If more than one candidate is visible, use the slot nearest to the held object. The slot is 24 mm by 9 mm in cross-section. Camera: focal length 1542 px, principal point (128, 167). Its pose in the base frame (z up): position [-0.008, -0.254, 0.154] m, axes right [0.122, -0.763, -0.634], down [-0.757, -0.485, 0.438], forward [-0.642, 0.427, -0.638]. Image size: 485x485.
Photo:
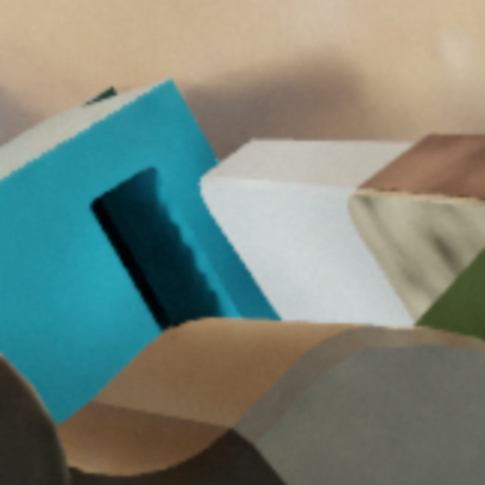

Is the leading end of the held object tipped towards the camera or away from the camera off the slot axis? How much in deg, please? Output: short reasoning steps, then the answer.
Leading end at (267, 239)
30 mm back along its center line: (385, 261)
If it were straight, that would be at (377, 242)
The difference has a component of 9.2 px away from the camera
At about 9.76 px/mm, that's 9.2 / 9.76 = 0.9 mm
Its back end leans asin(0.9 / 30) = 2° that way, so its leading end points towards the camera
=> 2° towards

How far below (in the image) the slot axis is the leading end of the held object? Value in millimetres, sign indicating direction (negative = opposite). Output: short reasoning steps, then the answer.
Leading end at (267, 239), slot at (172, 273)
Gap along the axis ≈ 4.3 mm
Pushed straight in, it lands at (255, 239)
Its miss has a component of 39.3 px up in the image
Scale that way ≈ 8.69 px/mm
Offset = 39.3 / 8.69 = 4.5 mm
=> -4.5

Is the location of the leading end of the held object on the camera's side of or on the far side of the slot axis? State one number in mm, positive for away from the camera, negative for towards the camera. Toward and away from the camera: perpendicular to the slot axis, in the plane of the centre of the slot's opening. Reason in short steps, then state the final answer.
Leading end at (267, 239), slot at (172, 273)
Gap along the axis ≈ 4.3 mm
Pushed straight in, it lands at (255, 239)
Its miss has a component of 80.4 px away from the camera
Scale that way ≈ 8.26 px/mm
Offset = 80.4 / 8.26 = 9.7 mm
=> 9.7

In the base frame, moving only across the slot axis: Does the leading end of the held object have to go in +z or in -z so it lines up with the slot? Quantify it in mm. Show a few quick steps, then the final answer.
Move down in the image ≈ 4.5 mm, along [-0.73, -0.46, 0.51]
Move away from the camera ≈ -9.7 mm, along [-0.10, -0.66, -0.74]
z: 4.5 × 0.51 + -9.7 × -0.74 = 9.5 mm
=> 9.5 mm +z

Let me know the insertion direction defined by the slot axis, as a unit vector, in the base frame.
[-0.68, 0.59, -0.44]

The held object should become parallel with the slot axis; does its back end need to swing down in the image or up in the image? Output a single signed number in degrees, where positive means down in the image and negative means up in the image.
-3

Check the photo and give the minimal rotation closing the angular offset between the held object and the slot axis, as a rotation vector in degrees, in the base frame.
[-1, 1, 3]

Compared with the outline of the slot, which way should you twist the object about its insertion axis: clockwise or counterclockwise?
Twist it clockwise.

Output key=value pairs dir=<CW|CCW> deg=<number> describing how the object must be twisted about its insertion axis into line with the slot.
dir=CW deg=5

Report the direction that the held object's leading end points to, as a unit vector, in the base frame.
[-0.63, 0.64, -0.44]

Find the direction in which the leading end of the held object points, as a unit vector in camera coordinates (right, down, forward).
[-0.28, -0.02, 0.96]

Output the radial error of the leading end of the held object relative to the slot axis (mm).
10.7
